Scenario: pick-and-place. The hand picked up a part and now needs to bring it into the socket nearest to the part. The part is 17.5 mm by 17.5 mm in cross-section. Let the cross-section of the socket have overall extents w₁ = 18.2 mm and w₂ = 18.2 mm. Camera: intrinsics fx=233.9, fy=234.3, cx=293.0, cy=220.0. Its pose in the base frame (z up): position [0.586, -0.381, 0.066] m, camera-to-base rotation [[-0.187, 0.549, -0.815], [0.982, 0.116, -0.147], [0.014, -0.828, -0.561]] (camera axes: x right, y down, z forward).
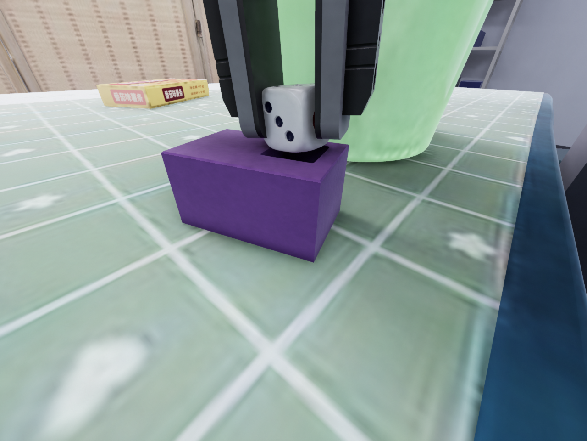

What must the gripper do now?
Swing the part's top 5° to the right, pivoting on its lower end. Turn it 16° anticlockwise, as seen from its top. Shift the part 0.6 mm to the left and 1.4 mm nearer to the camera. Then guide it straight in.

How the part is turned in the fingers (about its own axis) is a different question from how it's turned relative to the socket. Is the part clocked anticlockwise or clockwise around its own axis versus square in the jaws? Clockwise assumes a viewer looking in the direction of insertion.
Clockwise

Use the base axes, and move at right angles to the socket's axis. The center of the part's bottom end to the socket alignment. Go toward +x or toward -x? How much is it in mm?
1.5 mm +x

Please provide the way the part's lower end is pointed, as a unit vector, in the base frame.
[0.02, 0.08, -1.00]

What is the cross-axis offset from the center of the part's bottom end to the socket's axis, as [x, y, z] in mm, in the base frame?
[1.5, -0.4, 0.0]
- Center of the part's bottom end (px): (298, 145)
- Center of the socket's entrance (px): (296, 150)
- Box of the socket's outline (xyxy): [259, 140, 330, 163]
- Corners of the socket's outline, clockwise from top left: (259, 154), (283, 140), (330, 146), (313, 163)
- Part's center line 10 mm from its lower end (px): (296, 112)
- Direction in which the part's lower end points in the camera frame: [0.06, 0.85, 0.53]
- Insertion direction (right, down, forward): [-0.01, 0.83, 0.56]
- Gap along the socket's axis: 1.2 mm
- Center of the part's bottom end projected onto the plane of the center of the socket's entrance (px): (298, 149)
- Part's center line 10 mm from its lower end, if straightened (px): (299, 112)
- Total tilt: 5°
